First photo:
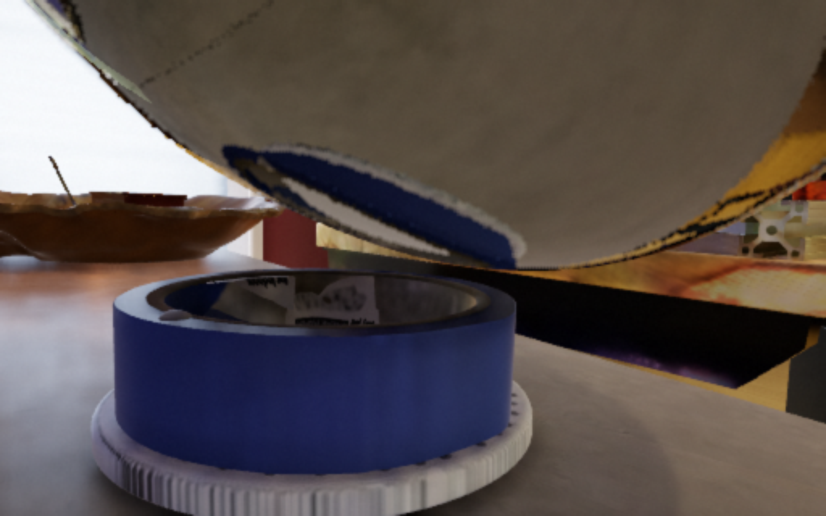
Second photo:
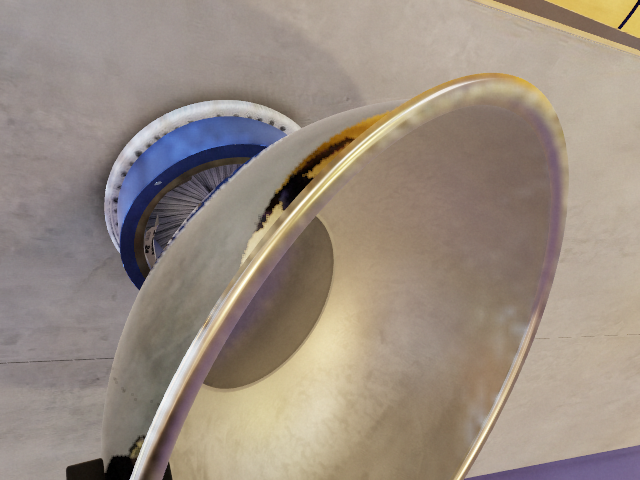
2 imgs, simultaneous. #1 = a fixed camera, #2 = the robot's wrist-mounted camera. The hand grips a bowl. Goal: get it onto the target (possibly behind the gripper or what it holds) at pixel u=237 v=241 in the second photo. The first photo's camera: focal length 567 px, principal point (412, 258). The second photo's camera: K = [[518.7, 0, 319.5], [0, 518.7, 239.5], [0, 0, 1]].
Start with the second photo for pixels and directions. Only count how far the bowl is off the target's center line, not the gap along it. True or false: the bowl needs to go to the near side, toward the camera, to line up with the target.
True
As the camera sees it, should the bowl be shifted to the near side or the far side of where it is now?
the near side
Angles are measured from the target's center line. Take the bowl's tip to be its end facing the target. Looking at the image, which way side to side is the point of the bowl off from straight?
Left
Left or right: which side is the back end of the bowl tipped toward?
Right
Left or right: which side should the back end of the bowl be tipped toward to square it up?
Left
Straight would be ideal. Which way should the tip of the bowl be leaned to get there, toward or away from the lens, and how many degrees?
Toward the lens, 2.5°
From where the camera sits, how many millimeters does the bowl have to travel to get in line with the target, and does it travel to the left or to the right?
2.7 mm, to the left
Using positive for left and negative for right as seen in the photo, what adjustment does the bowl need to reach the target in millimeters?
+2.7 mm
